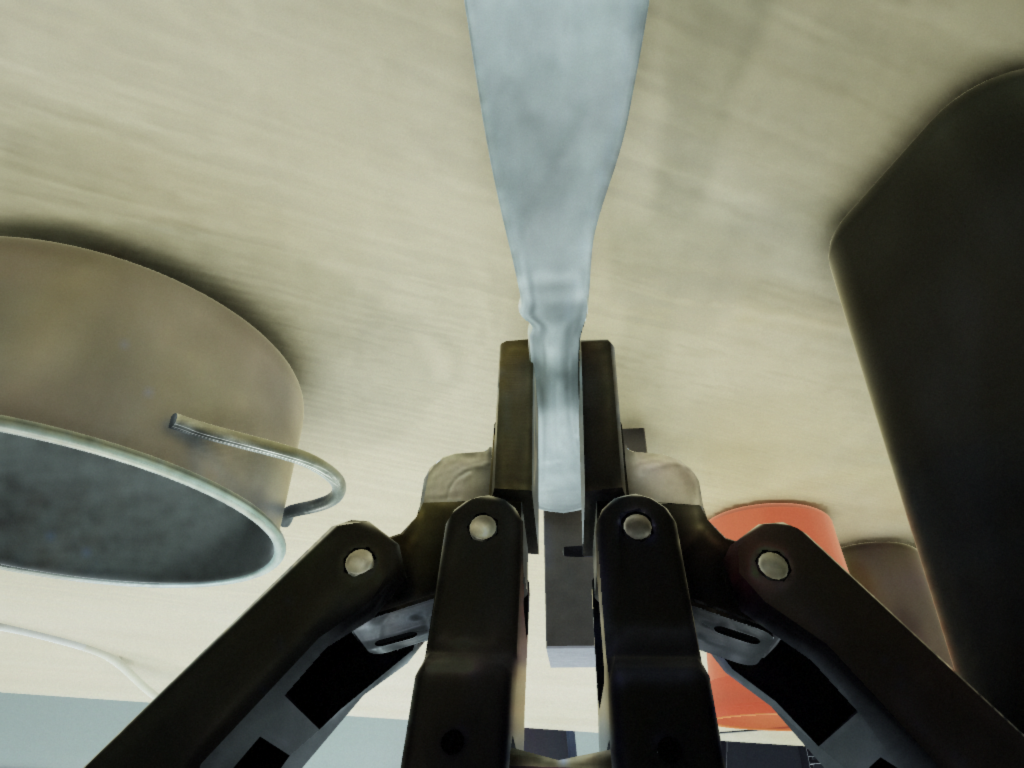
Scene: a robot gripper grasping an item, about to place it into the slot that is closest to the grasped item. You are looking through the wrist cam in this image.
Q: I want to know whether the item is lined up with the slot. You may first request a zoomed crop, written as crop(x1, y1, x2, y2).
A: crop(460, 320, 720, 580)
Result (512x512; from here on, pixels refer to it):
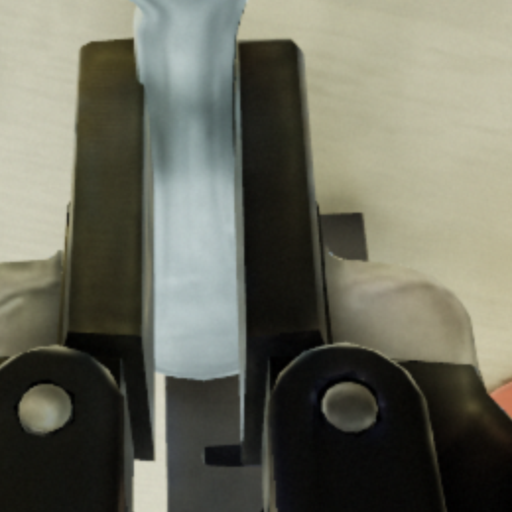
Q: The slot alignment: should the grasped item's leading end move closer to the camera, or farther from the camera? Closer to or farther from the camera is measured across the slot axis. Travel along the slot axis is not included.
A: closer
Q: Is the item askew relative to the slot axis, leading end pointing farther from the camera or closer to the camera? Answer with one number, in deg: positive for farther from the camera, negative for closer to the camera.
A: 3
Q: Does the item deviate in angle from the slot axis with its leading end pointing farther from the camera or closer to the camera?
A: farther
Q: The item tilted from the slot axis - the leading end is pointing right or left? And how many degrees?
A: left, 1°
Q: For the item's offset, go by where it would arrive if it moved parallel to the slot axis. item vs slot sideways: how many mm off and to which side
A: 10.4 mm, left
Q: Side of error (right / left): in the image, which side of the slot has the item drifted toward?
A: Left
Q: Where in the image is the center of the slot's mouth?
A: (267, 455)
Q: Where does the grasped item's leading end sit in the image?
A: (202, 372)
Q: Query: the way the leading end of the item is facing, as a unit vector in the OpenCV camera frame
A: [0.08, 0.50, 0.86]
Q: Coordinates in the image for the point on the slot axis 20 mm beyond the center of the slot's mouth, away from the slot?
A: (269, 412)
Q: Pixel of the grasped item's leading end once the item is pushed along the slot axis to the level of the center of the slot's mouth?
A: (204, 396)
